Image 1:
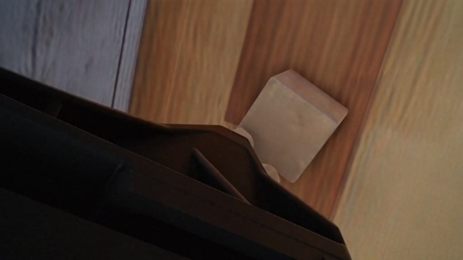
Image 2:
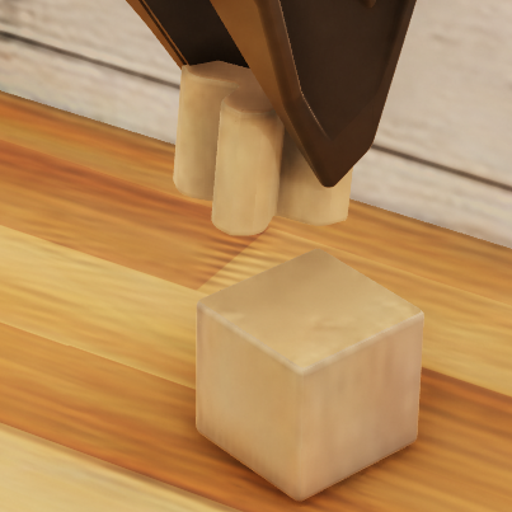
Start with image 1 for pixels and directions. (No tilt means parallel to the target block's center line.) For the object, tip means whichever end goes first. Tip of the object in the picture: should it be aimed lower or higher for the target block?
higher

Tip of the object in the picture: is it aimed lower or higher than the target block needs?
lower

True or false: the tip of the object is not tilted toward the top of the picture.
True

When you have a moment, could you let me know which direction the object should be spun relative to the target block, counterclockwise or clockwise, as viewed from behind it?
Counterclockwise

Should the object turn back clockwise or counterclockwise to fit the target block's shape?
counterclockwise

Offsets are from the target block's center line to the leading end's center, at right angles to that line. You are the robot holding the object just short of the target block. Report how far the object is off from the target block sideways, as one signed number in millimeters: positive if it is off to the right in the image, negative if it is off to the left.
-12.5 mm

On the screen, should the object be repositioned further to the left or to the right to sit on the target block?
It should be repositioned further to the right.

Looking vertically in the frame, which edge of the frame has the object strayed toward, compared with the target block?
The bottom edge

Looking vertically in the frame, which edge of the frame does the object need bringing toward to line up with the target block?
The top edge

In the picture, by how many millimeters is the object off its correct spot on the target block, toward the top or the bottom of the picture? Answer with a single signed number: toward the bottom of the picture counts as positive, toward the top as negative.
+13.8 mm

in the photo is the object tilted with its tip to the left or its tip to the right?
right

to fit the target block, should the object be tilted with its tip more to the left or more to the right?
left
